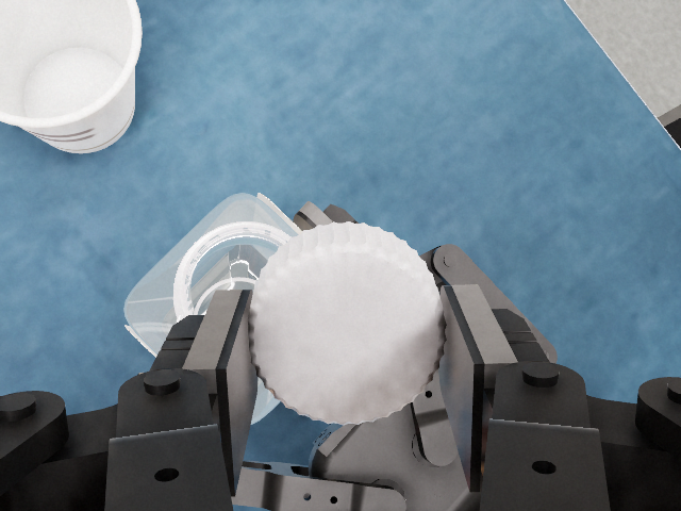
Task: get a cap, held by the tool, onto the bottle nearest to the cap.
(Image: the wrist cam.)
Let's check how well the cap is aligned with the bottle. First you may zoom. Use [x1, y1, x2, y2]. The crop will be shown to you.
[140, 101, 550, 511]
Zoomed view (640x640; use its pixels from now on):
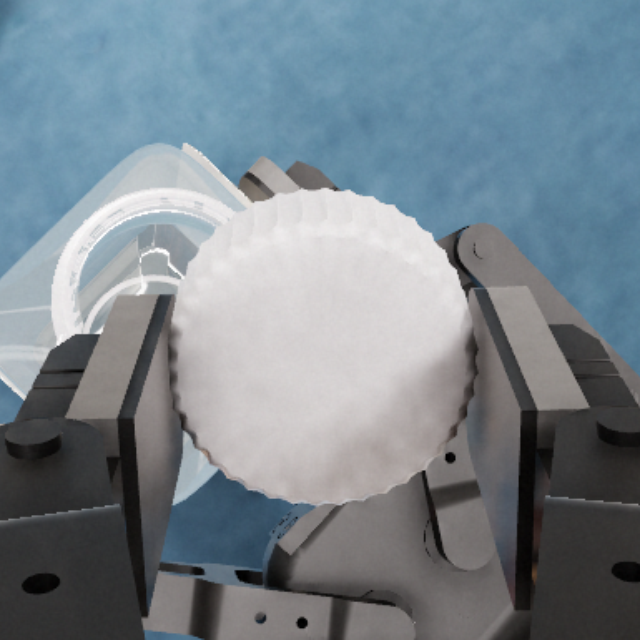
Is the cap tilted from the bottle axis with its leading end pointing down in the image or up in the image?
up
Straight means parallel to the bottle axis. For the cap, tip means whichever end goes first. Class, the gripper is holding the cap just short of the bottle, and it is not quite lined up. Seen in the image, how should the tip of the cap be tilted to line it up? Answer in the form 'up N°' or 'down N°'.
down 26°
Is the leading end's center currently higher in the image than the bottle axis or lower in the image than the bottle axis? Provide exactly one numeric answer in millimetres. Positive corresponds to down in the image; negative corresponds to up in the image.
+7.4
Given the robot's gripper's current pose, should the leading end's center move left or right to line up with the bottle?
left
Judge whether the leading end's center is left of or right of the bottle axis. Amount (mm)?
right, 18.3 mm
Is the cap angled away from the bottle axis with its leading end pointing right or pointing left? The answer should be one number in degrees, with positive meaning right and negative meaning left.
+6
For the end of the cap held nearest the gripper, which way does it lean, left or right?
left
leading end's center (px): x=320, y=326
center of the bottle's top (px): x=168, y=292
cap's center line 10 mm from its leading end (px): x=321, y=359
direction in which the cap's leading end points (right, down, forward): [-0.01, -0.32, 0.95]
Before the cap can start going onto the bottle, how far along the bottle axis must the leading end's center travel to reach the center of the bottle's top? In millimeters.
Unclear from nearly end-on: about 27 to 47 mm. A side view would settle it.
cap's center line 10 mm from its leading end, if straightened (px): x=331, y=321
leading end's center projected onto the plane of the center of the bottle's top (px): x=286, y=341
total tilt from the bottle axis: 27°
